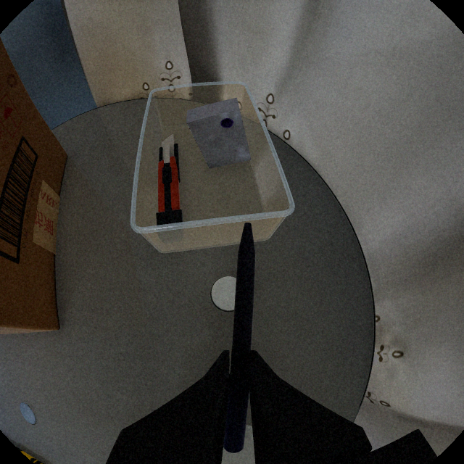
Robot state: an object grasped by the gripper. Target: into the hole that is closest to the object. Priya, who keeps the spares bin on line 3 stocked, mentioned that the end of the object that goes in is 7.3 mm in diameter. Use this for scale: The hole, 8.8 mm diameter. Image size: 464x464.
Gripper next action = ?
Tilt the object's rear end 9° right, pivoting on its leading end. Shift the object 5 mm left and 3 mm to the near side. Then push it straight in.
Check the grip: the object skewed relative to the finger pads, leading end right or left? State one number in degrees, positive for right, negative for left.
3
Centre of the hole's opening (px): x=226, y=123
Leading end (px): x=247, y=222
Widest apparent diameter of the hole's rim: 11 px
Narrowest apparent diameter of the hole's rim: 8 px
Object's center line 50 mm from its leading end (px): x=243, y=310
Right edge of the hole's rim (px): x=232, y=122
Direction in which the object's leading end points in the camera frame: [0.06, -0.93, 0.36]
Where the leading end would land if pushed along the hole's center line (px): x=233, y=124
